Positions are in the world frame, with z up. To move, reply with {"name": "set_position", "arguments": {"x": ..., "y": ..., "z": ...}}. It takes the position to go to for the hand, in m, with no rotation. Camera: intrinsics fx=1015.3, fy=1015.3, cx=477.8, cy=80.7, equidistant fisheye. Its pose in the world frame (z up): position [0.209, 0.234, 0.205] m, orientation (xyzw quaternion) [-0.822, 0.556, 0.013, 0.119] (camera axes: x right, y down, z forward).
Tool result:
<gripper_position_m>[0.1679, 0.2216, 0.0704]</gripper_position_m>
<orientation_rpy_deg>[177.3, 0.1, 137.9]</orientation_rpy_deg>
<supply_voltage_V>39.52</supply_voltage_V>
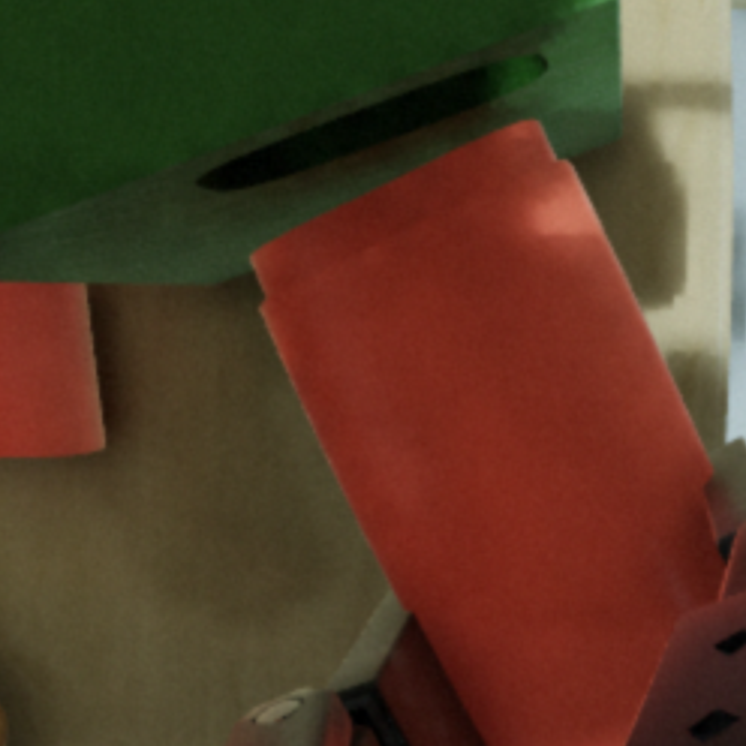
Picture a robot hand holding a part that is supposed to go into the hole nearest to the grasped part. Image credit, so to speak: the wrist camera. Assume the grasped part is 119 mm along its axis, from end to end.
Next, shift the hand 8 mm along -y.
{"name": "set_position", "arguments": {"x": 0.1679, "y": 0.2136, "z": 0.0704}}
